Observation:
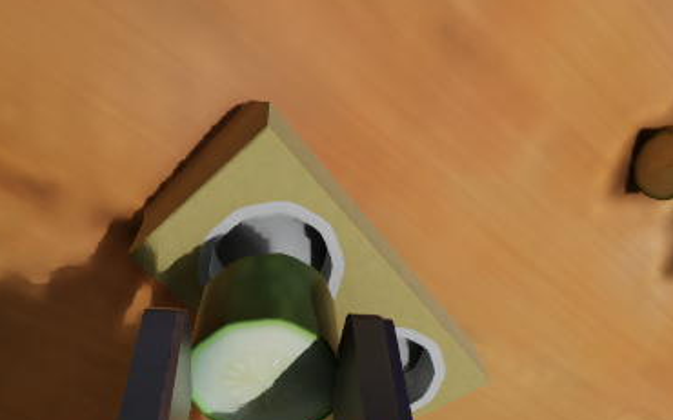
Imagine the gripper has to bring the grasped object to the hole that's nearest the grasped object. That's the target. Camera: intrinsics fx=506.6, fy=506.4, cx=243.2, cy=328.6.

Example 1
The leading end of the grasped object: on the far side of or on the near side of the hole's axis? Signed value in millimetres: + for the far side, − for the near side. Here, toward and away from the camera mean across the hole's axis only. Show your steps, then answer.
Leading end at (267, 313), hole at (270, 270)
Gap along the axis ≈ 22.7 mm
Pushed straight in, it lands at (269, 261)
Its miss has a component of 8.8 px to the near side
Scale that way ≈ 3.28 px/mm
Offset = 8.8 / 3.28 = 2.7 mm
=> -2.7
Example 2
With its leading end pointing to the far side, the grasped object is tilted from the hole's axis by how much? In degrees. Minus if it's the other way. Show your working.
Leading end at (267, 313)
20 mm back along its center line: (263, 373)
If it were straight, that would be at (265, 374)
The difference has a component of 1.3 px to the near side
At about 3.73 px/mm, that's 1.3 / 3.73 = 0.3 mm
Its rear end leans asin(0.3 / 20) = 1° that way, so its leading end points to the far side
=> +1
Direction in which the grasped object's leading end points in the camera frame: [0.08, -0.61, 0.79]
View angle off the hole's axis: 32°
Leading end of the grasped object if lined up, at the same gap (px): (269, 322)
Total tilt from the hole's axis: 1°
